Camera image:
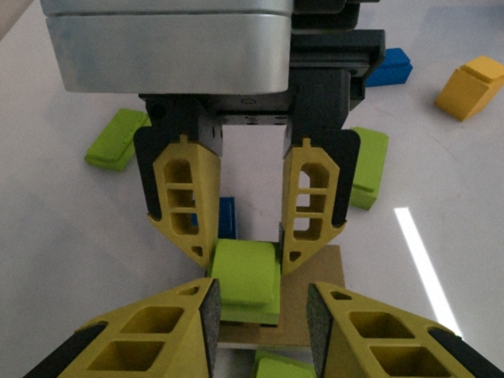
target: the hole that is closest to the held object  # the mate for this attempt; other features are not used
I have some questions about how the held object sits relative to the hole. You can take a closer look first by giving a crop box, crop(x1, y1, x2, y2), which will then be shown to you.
crop(200, 220, 330, 350)
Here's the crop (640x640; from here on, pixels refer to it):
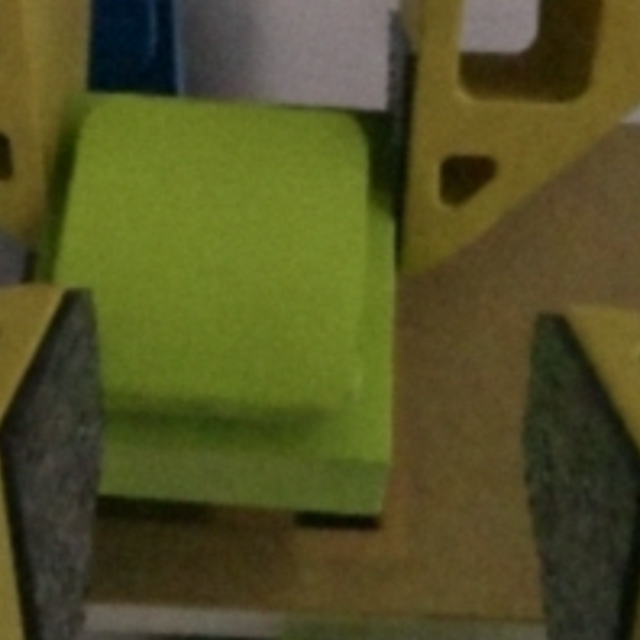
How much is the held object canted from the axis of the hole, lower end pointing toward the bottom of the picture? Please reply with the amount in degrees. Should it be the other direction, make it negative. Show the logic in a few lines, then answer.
Lower end at (223, 331)
20 mm back along its center line: (214, 256)
If it were straight, that would be at (213, 272)
The difference has a component of 15.7 px toward the top of the picture
At about 11.35 px/mm, that's 15.7 / 11.35 = 1.4 mm
Its tail end leans asin(1.4 / 20) = 4° that way, so its lower end points toward the bottom of the picture
So: 4
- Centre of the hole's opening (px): (229, 355)
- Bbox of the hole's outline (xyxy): [59, 202, 383, 531]
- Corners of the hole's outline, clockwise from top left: (93, 202), (380, 211), (383, 531), (59, 517)
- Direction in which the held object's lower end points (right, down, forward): [0.02, 0.61, 0.79]
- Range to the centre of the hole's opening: 15.4 cm
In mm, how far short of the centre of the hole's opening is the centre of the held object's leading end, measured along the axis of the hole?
Hard to tell from nearly end-on: probably 2 to 18 mm. A side view would settle it.
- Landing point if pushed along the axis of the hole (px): (227, 355)
